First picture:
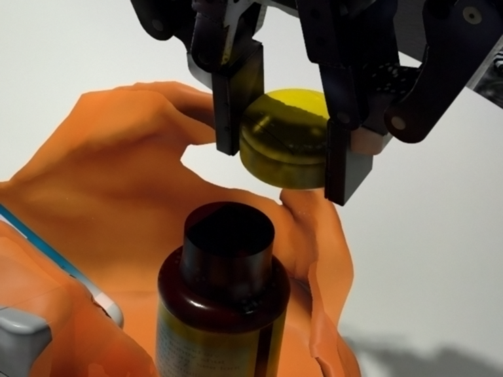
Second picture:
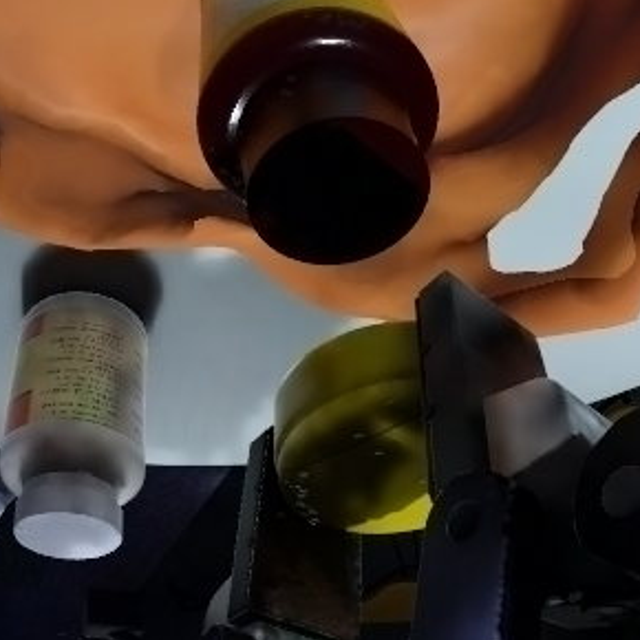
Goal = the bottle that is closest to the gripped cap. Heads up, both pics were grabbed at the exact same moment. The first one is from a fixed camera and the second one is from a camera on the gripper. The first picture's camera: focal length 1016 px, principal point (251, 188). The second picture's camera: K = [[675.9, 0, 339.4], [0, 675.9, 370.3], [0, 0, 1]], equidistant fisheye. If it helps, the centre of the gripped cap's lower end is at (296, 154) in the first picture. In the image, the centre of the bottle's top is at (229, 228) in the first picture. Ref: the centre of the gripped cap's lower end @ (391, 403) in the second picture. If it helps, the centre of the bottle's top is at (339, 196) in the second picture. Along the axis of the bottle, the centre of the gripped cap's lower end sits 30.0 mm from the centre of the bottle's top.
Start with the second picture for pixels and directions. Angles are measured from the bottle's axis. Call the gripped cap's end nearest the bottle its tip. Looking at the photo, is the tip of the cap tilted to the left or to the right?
To the right.
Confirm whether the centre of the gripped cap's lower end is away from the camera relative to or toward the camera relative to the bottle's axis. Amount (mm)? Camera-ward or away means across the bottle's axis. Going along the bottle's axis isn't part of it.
Away, 21.9 mm
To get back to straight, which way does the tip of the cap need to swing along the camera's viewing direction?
Toward the camera
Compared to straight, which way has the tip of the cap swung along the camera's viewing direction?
Away from the camera
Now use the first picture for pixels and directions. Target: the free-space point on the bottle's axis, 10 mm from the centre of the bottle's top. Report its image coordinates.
(231, 206)
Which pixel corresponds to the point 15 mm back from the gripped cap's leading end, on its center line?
(299, 119)
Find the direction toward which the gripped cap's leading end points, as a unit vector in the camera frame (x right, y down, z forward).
[-0.05, 0.77, 0.63]
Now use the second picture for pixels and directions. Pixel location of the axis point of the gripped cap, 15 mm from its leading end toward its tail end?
(405, 478)
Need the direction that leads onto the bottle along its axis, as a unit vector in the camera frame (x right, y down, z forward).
[-0.16, -0.78, 0.61]
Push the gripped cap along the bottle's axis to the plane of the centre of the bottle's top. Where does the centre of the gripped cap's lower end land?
(360, 281)
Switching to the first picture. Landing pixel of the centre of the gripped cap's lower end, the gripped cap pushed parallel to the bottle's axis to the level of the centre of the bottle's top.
(287, 221)
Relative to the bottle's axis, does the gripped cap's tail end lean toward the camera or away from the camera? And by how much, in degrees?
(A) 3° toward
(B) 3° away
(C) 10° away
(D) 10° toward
A
